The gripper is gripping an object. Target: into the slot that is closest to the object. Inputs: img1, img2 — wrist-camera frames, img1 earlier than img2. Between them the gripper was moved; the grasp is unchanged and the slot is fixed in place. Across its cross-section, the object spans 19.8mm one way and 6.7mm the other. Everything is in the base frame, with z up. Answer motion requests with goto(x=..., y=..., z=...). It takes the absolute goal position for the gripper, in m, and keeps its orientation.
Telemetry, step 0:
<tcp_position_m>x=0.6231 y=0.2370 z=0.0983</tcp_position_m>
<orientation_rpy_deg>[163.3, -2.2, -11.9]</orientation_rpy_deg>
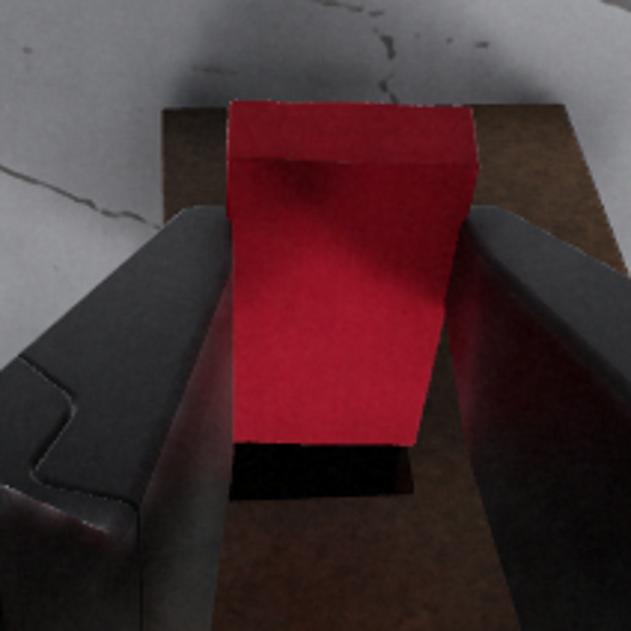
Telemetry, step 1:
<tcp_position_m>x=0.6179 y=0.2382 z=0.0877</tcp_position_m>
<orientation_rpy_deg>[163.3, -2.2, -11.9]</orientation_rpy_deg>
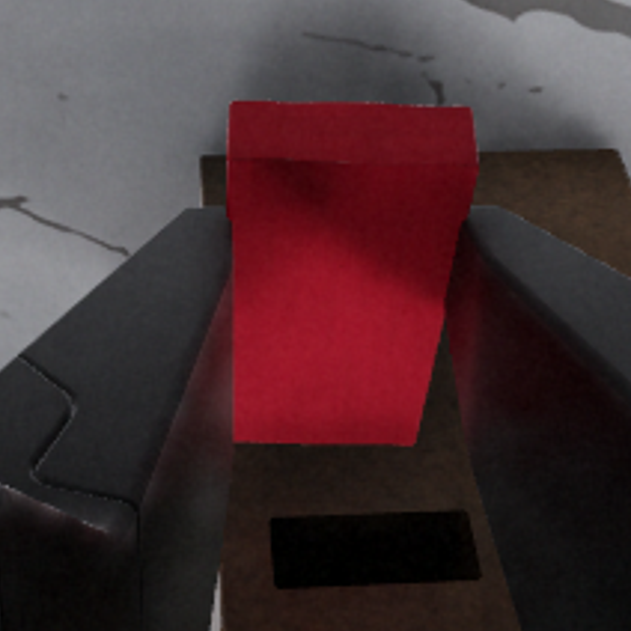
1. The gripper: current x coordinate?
0.6179 m
